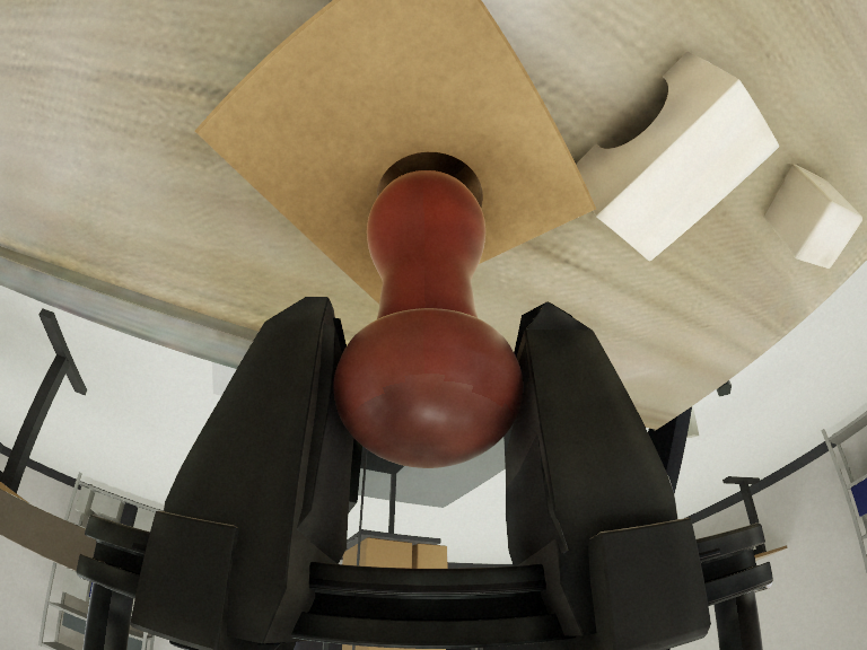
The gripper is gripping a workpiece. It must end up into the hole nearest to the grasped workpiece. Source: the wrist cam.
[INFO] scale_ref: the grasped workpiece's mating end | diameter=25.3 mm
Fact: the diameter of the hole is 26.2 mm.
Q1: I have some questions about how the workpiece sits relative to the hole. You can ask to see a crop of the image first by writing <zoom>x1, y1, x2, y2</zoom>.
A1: <zoom>210, 40, 690, 520</zoom>
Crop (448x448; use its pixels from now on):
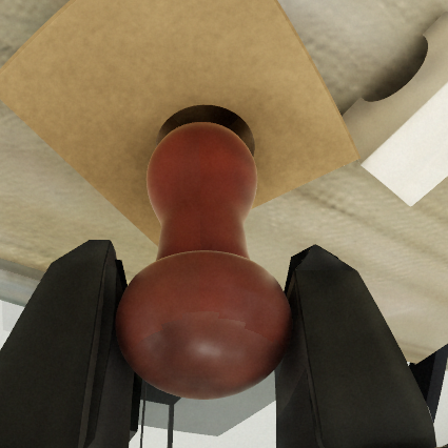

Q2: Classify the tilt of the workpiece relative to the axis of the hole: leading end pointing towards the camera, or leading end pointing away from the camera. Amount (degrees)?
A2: 1 degree away

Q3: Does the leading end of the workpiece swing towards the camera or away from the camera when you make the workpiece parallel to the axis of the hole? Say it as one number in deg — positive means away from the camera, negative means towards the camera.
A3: -1

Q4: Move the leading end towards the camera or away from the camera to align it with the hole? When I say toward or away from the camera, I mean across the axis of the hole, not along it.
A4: away

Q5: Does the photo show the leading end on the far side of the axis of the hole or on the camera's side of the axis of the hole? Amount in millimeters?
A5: 1.7 mm to the camera's side

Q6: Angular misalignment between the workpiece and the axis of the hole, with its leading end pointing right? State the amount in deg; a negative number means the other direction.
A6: -1

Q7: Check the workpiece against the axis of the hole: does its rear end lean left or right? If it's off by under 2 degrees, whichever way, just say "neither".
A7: neither

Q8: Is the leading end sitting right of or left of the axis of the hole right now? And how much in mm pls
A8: 0.8 mm left
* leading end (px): (201, 162)
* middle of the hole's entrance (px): (205, 149)
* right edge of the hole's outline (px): (254, 150)
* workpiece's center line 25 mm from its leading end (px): (202, 231)
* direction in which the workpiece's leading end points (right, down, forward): [-0.02, -0.74, 0.67]
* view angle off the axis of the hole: 31 degrees
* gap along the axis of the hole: 9.1 mm
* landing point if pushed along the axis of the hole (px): (202, 143)
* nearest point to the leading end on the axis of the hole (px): (204, 168)
